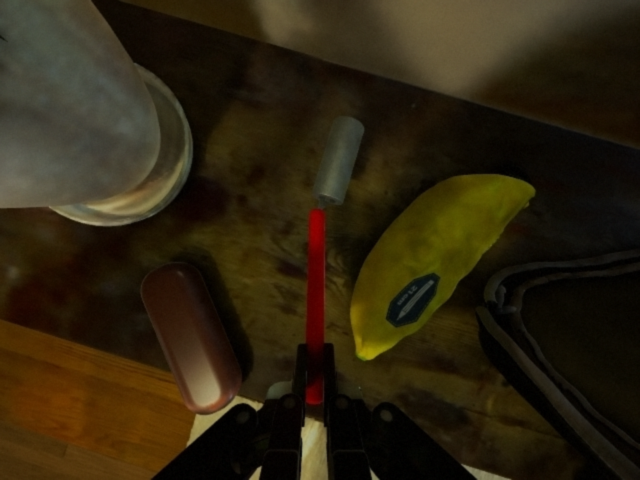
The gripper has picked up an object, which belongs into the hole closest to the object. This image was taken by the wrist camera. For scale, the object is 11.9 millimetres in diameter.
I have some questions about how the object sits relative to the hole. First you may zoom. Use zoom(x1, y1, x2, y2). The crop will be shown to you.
zoom(250, 170, 350, 270)
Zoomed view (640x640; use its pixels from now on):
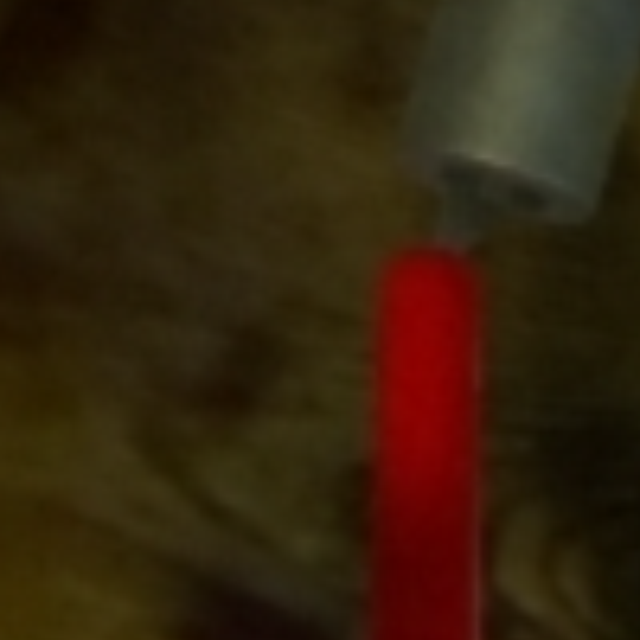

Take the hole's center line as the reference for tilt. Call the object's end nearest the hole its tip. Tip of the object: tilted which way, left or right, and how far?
14.1° to the left

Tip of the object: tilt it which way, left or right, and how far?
14.1° to the right

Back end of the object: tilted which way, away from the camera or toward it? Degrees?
Toward the camera, 17.7°

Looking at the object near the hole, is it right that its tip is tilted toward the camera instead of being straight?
No

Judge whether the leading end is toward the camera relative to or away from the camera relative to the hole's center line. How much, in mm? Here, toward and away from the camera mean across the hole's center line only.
Can't tell exactly from this view: somewhere between 0 mm and 14 mm away. I'd look again from closer, or from another side.

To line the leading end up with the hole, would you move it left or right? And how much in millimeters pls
Right, 5 mm
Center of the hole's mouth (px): (493,188)
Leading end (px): (430,262)
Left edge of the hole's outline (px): (437,171)
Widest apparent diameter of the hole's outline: 115 px
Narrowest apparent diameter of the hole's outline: 26 px
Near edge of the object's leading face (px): (432,241)
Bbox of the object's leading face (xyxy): [385, 241, 476, 282]
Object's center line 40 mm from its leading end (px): (425,579)
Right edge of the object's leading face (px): (475,266)
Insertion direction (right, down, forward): [0.28, -0.96, 0.05]
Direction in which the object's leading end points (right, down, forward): [0.01, -0.94, 0.33]
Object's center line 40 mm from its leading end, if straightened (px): (338,576)
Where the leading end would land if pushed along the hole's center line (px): (453,185)
